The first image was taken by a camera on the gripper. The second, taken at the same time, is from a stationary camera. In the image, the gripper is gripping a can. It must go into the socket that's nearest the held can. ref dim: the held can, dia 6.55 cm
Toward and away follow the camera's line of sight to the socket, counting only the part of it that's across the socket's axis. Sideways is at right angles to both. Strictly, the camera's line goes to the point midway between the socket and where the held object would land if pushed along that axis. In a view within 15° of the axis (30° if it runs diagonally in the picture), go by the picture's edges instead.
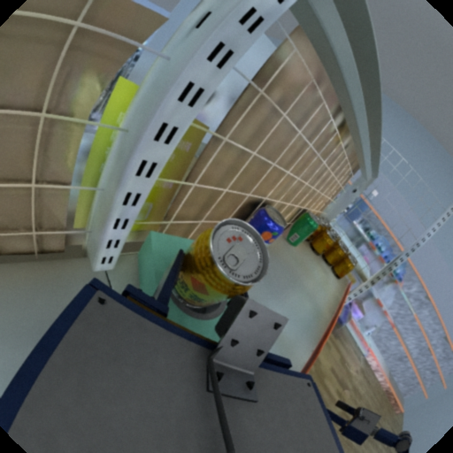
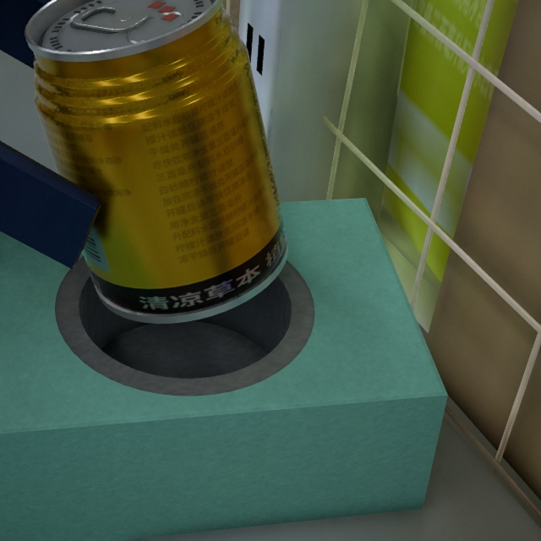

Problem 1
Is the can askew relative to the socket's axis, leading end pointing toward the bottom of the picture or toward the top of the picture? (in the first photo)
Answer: up

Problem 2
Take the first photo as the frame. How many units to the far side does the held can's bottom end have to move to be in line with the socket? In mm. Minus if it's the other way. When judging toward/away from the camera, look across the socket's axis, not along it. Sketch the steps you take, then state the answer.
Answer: The first photo: leading end at [195, 280], socket at [198, 286]
The second photo: leading end at [191, 263], socket at [186, 304]
Let g be the gap along the axis, d the offset away from the first photo's camera, and s the offset downward in the first photo
s ≈ -7.7 mm
In the first photo it looks 2.8 mm out along the axis: 0.68 g + 0.73 d + 0.02 s = 2.8
In the second photo it looks 13.5 mm out along the axis: 0.76 g - 0.44 d - 0.48 s = 13.5
Solving: g = 9.9 mm, d = -5.2 mm
Final answer: 5.2

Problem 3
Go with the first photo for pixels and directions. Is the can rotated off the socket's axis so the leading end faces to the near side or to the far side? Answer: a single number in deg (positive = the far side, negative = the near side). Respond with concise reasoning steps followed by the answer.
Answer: If it were straight, the can would be seen about 43° from end-on
It's seen about 29° from end-on
Its tail end leans 43 - 29 = 14° to the near side, so its leading end points to the far side
Final answer: 14

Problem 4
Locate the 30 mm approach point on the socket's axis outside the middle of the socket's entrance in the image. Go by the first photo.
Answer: [212, 274]

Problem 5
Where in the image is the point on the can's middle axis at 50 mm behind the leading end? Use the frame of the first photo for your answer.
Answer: [217, 266]

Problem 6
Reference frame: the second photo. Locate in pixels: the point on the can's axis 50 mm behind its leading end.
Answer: [156, 131]

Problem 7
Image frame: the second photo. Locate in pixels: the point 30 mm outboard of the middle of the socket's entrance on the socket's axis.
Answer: [188, 232]

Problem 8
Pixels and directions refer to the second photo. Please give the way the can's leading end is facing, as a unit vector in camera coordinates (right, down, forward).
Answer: [0.19, 0.81, 0.55]

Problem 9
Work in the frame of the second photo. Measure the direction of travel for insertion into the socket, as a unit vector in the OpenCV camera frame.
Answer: [-0.07, 0.77, 0.63]

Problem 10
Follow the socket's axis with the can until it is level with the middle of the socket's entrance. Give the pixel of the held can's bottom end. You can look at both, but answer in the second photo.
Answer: [190, 286]

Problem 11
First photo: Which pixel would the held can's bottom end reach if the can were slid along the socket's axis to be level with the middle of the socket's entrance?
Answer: [191, 284]

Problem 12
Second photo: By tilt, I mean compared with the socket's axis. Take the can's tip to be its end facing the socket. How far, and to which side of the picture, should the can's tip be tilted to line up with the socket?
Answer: 15° to the left

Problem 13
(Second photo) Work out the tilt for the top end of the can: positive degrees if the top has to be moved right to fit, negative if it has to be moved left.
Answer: +15°

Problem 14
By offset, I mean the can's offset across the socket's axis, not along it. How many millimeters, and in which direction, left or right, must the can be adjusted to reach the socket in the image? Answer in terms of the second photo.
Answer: 1.4 mm, left

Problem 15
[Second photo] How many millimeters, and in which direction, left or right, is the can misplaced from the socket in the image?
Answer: 1.4 mm, right

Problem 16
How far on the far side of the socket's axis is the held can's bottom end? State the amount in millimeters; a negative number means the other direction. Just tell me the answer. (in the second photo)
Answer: 9.2

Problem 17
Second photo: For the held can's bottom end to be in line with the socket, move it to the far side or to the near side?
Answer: near side
